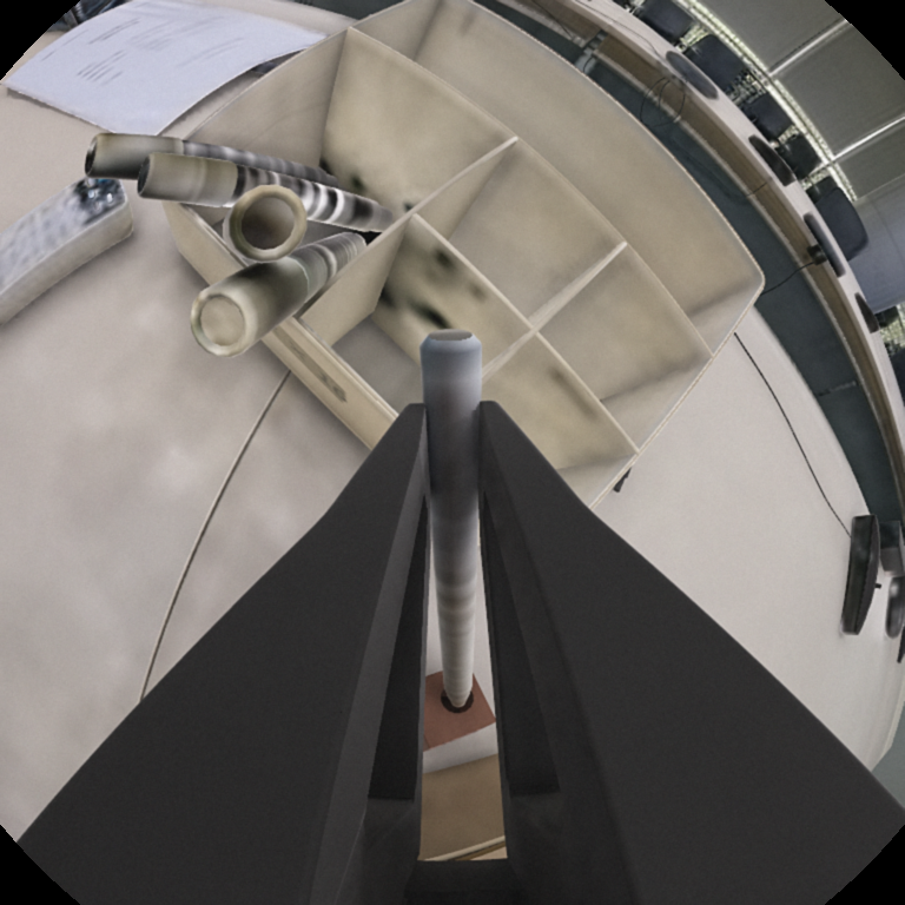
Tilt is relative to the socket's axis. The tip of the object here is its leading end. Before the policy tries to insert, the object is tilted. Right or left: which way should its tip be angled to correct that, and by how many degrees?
Left, 10 degrees

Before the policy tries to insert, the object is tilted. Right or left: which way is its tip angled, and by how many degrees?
Right, 10 degrees

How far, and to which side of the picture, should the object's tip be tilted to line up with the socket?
10° to the left

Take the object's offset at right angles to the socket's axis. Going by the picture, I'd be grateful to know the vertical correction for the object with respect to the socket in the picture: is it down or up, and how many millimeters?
Up, 1.9 mm

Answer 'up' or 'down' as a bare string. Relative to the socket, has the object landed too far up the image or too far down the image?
down

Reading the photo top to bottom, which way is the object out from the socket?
Toward the bottom

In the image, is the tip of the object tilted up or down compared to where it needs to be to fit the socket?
down

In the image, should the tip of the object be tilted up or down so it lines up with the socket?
up
